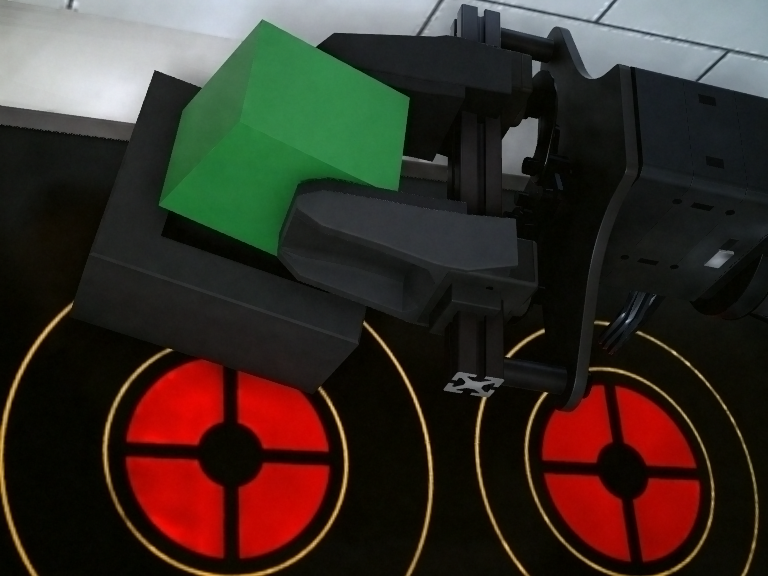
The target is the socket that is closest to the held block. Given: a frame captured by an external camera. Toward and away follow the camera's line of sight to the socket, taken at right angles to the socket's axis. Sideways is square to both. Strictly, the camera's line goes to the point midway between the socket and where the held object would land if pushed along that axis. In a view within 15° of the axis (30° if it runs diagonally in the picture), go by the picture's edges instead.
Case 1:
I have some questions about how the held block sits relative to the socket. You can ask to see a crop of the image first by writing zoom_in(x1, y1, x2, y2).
zoom_in(40, 0, 510, 470)
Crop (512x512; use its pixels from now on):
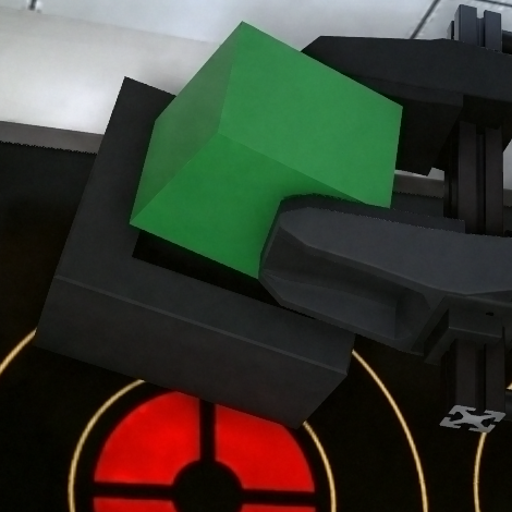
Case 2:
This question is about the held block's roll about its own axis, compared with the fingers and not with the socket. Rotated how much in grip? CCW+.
-4°
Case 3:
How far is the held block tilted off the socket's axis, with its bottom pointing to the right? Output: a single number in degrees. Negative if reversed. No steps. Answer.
-12
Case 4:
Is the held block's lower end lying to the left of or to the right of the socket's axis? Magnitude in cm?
0.61 cm left
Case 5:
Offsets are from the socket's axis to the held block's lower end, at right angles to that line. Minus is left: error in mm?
-6.1 mm
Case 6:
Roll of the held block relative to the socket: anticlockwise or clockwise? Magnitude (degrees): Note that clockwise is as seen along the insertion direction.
3° anticlockwise
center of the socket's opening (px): [241, 229]
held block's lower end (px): [221, 206]
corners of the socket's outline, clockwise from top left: [168, 141], [341, 205], [315, 319], [131, 256]
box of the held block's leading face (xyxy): [128, 120, 304, 292]
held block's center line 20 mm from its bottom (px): [267, 163]
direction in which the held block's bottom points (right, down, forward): [-0.56, 0.37, 0.75]
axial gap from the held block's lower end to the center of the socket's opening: 0.49 cm
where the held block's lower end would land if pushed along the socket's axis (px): [215, 217]
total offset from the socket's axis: 0.61 cm
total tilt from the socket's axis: 13°
